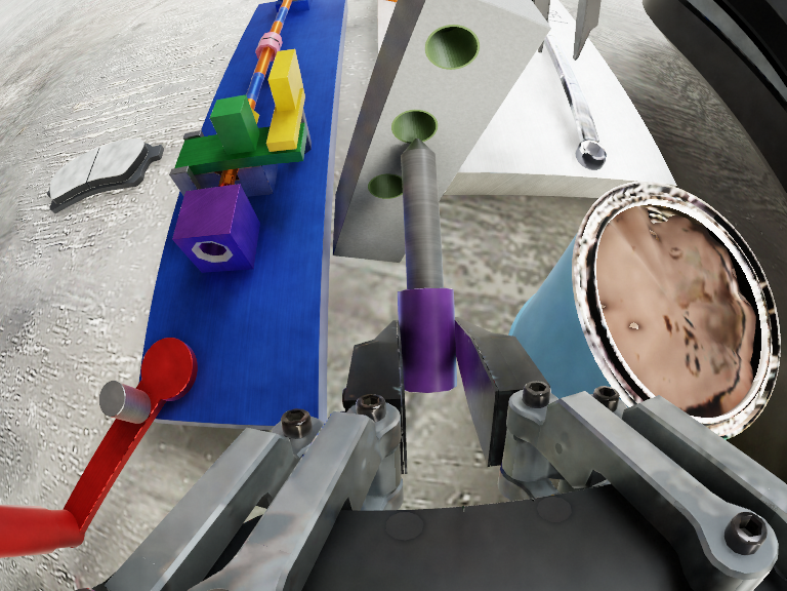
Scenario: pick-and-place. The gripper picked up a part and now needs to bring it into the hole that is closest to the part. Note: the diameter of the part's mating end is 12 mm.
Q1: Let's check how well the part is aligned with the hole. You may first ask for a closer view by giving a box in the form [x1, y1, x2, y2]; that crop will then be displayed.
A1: [310, 80, 500, 270]
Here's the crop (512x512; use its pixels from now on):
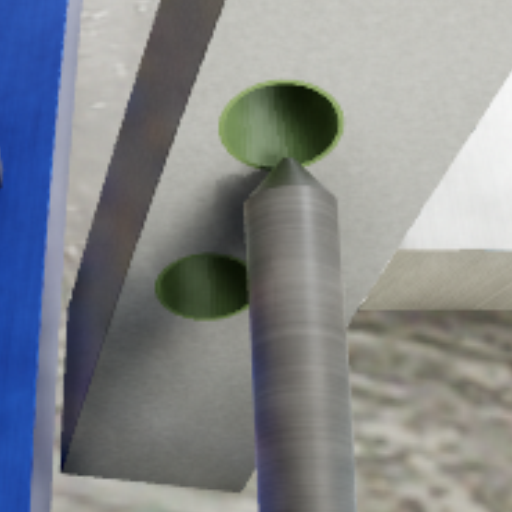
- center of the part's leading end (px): (288, 160)
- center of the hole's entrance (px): (281, 126)
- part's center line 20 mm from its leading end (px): (296, 303)
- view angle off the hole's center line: 42°
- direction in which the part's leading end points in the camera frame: [-0.04, -1.00, 0.06]
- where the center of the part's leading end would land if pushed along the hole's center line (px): (287, 158)
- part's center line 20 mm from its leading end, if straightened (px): (300, 274)

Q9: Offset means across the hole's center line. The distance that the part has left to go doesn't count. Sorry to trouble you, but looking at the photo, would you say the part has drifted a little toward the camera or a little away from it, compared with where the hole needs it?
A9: away

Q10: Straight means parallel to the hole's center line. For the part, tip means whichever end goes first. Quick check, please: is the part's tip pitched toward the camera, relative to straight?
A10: Yes

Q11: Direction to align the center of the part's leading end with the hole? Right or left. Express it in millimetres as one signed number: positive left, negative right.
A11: 0.3

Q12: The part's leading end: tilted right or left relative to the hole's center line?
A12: right

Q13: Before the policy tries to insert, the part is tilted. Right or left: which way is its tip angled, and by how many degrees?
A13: Right, 2 degrees
